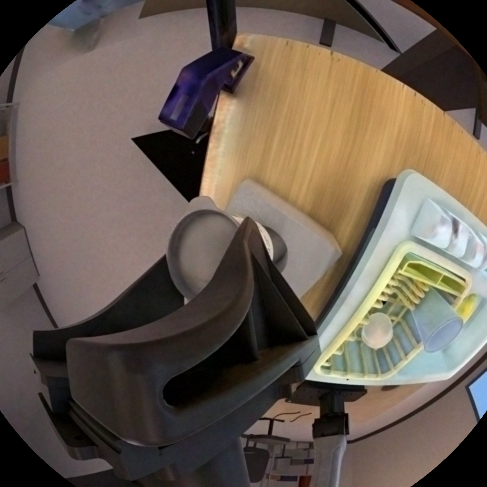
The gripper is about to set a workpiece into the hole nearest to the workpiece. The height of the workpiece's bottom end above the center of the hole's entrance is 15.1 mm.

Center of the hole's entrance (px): (254, 255)
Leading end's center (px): (239, 251)
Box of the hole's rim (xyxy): [221, 223, 287, 282]
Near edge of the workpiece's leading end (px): (254, 220)
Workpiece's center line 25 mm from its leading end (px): (226, 254)
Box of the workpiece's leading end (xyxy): [209, 217, 273, 285]
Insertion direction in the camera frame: [0.19, -0.42, 0.89]
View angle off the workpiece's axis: 24°
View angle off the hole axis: 30°
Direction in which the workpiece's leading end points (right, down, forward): [0.38, -0.04, 0.92]
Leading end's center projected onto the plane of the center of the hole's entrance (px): (242, 244)
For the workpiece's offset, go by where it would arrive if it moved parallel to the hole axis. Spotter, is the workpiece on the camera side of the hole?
Yes
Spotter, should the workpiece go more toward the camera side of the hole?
No
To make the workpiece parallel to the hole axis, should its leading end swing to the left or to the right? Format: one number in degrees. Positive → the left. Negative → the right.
18
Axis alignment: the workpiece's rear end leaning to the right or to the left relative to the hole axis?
Left
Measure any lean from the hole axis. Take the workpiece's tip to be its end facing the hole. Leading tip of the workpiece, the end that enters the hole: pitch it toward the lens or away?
Toward the lens
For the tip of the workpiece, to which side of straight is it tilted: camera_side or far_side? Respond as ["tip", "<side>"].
["tip", "far_side"]
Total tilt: 25°
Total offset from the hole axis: 15.4 mm
